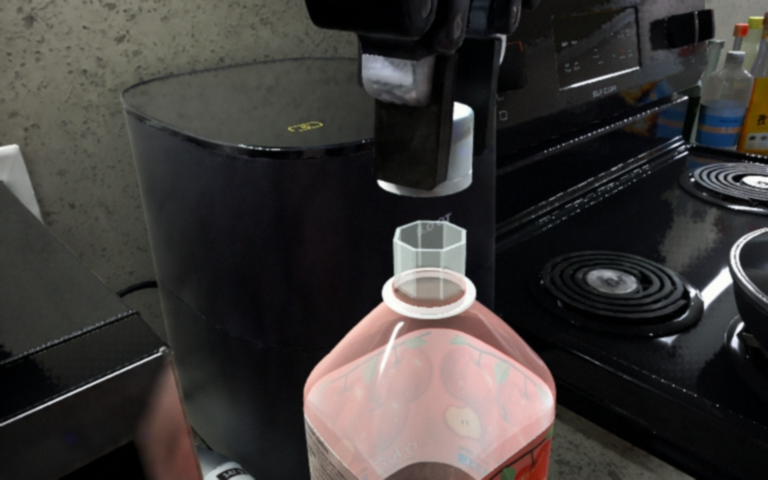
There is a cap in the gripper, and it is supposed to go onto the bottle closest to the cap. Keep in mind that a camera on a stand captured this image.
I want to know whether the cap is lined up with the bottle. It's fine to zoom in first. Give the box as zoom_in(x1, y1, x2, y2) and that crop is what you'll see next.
zoom_in(350, 140, 490, 280)
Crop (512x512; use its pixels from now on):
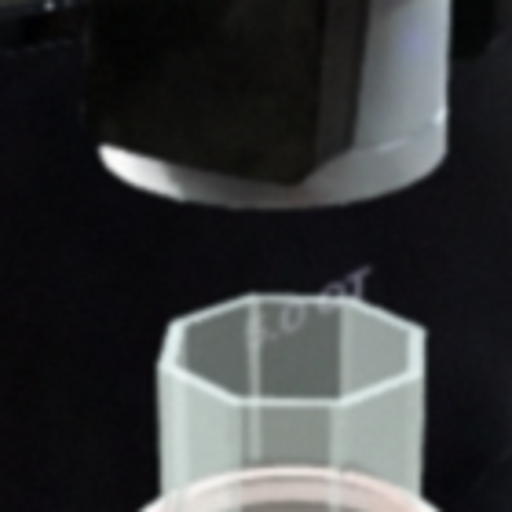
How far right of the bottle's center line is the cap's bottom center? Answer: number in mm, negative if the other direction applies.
-2
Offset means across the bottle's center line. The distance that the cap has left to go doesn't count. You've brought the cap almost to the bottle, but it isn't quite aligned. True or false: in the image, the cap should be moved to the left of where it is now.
False
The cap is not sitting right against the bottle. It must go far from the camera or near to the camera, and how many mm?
Near to the camera, by 5 mm.
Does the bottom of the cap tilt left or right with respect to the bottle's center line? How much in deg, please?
left, 1°
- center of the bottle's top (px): (294, 347)
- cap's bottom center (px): (272, 147)
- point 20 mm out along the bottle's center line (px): (295, 137)
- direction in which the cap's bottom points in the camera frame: [0.02, 0.90, 0.44]
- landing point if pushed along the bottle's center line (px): (272, 325)
